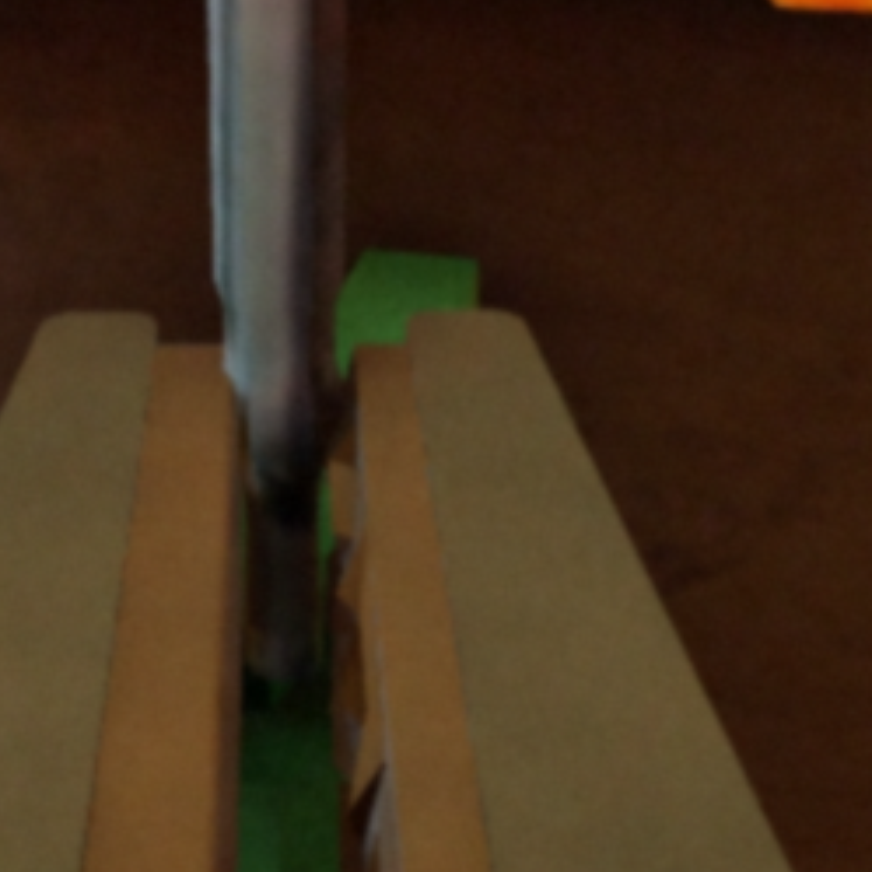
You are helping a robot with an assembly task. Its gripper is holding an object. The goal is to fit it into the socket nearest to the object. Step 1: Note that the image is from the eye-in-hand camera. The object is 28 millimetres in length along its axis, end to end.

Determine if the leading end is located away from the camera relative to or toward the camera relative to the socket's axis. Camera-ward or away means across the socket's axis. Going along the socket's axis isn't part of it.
Toward

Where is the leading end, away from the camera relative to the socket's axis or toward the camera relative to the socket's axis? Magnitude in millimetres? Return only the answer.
Toward, 3 mm

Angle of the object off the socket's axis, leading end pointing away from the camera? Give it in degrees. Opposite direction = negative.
0

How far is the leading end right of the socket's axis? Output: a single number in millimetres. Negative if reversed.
2

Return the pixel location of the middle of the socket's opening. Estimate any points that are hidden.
(231, 667)

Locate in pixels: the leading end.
(283, 664)

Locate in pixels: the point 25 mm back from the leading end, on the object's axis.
(276, 31)

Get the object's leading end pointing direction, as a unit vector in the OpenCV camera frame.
[0.02, 0.94, 0.33]

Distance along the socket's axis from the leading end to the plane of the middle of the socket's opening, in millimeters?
2 mm

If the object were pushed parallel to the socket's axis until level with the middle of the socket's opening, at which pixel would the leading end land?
(284, 716)

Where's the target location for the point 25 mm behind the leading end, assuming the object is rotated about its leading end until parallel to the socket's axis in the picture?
(269, 32)
